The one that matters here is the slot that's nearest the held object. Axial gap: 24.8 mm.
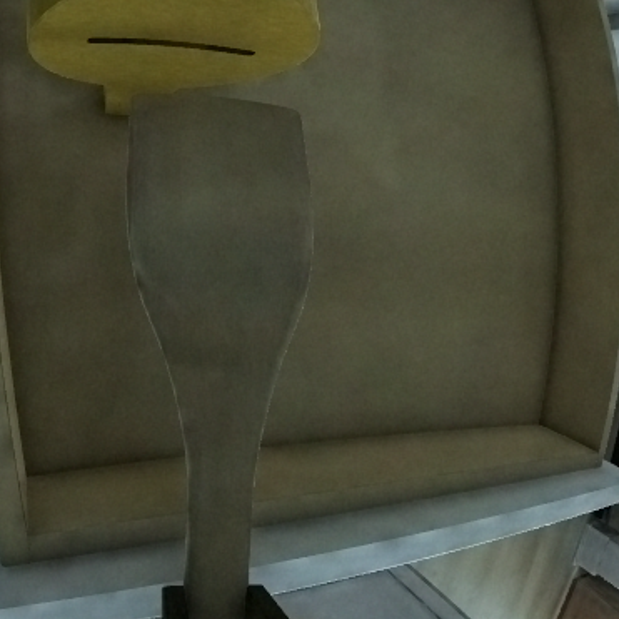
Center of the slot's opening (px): (174, 43)
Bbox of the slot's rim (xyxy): [86, 37, 257, 56]
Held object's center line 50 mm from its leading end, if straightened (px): (224, 227)
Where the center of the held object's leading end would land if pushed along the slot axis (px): (212, 39)

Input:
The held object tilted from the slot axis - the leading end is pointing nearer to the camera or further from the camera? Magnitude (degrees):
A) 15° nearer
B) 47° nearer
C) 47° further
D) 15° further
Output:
D

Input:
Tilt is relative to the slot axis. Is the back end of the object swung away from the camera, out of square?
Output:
No

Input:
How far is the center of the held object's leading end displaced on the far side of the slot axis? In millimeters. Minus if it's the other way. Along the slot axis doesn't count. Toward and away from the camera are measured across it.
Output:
-2.9
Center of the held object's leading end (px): (217, 97)
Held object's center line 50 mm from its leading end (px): (222, 218)

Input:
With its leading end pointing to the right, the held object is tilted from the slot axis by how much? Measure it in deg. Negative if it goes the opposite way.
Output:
1

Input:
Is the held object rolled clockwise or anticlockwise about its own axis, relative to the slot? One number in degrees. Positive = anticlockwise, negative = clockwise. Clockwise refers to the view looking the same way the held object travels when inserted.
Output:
10

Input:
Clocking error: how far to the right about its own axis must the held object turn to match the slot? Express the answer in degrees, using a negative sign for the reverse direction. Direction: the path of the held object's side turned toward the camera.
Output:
10
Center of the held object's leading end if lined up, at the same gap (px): (178, 100)
